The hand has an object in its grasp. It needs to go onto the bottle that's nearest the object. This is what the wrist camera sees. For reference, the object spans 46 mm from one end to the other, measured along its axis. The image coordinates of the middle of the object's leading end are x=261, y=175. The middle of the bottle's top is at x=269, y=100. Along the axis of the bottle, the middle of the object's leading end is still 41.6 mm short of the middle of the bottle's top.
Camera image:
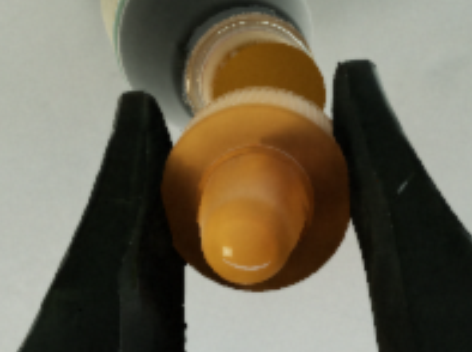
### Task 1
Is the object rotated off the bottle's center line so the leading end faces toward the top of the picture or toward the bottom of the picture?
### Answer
Down

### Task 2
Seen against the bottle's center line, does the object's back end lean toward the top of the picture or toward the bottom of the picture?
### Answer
Up

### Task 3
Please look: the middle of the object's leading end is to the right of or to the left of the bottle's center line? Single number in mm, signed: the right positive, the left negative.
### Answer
-11.0

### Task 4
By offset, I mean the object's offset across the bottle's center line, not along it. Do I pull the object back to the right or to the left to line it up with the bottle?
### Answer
right

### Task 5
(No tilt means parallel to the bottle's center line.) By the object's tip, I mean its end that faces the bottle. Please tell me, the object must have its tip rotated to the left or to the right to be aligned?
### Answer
To the left.

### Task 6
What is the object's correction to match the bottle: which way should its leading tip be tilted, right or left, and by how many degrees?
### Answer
Left, 15 degrees

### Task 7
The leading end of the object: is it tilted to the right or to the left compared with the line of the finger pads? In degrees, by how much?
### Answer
Right, 1°

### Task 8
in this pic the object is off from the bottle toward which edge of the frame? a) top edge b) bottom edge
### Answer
b

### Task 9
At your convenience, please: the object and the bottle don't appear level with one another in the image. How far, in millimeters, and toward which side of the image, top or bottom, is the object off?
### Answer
Toward the bottom, 2.1 mm

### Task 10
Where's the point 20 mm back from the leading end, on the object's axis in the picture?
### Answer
x=255, y=202

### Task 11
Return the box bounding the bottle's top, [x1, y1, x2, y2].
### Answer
[211, 42, 326, 156]

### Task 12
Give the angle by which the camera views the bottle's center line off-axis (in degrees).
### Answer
20°

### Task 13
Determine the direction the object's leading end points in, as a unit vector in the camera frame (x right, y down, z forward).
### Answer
[0.05, -0.22, 0.97]

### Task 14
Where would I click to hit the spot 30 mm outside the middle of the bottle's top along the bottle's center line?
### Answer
x=306, y=140

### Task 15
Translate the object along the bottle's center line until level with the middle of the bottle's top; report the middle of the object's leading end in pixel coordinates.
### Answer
x=219, y=112
